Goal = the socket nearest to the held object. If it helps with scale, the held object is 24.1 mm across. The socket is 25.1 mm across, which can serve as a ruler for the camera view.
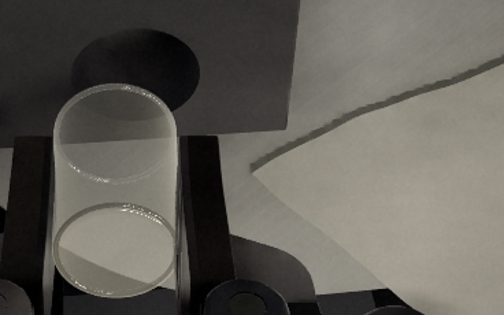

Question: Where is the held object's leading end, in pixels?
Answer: x=115, y=134
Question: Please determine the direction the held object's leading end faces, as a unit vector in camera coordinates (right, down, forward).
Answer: [-0.03, -0.62, 0.78]
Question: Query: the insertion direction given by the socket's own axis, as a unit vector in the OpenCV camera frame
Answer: [-0.04, -0.76, 0.64]
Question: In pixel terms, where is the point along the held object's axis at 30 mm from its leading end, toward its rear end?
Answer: x=116, y=238
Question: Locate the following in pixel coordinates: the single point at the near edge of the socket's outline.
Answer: x=133, y=28
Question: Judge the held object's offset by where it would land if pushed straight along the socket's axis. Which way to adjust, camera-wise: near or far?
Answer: Near.
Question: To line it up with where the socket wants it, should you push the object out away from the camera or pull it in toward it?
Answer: Pull in
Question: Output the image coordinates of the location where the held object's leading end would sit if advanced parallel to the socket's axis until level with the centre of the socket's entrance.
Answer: x=114, y=109
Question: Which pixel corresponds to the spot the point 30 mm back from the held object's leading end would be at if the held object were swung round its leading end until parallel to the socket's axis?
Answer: x=120, y=260
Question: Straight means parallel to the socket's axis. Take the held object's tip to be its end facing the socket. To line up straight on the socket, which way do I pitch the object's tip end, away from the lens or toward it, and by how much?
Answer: Toward the lens, 11.5°
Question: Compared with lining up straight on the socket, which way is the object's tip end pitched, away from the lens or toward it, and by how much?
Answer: Away from the lens, 11.5°
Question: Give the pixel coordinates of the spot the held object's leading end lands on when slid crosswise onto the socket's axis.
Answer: x=136, y=102
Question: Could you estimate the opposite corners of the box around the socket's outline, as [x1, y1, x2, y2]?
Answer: [71, 28, 200, 120]
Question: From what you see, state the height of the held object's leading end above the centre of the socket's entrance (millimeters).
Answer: 6.7 mm
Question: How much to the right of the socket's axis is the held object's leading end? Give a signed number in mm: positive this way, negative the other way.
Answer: -4.5
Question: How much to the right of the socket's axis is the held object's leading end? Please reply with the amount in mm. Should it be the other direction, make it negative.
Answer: -4.5
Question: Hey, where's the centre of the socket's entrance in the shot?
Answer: x=135, y=77
